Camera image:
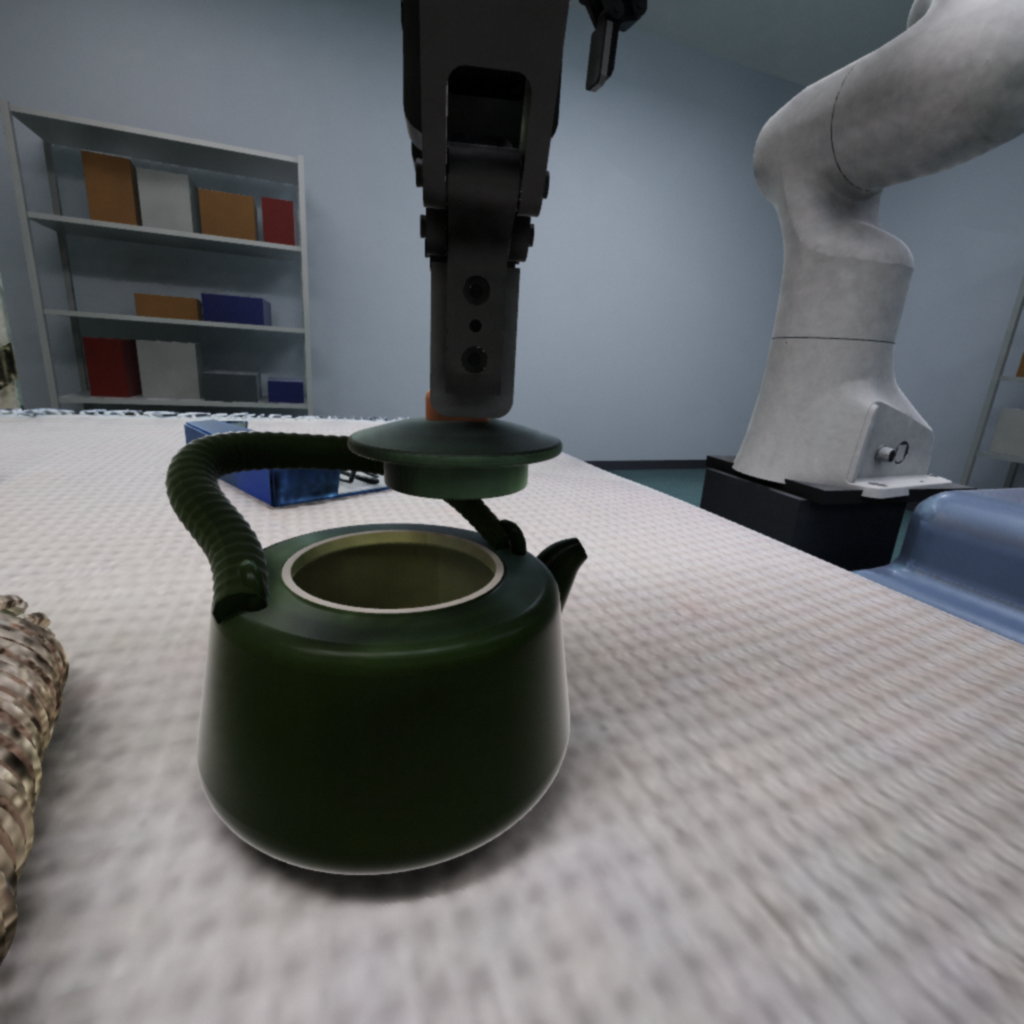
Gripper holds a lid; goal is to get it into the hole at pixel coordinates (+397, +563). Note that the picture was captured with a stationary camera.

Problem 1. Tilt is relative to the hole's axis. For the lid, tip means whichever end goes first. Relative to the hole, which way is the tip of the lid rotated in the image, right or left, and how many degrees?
Right, 2 degrees

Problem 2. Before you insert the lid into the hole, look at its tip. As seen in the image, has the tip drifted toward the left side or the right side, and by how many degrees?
The right side, 2 degrees

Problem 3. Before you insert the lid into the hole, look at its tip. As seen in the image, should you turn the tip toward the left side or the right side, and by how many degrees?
The left side, 2 degrees

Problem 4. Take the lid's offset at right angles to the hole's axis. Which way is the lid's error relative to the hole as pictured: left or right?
Right

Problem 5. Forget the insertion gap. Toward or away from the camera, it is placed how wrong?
Too far away from the camera

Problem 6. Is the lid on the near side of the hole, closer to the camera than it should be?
No
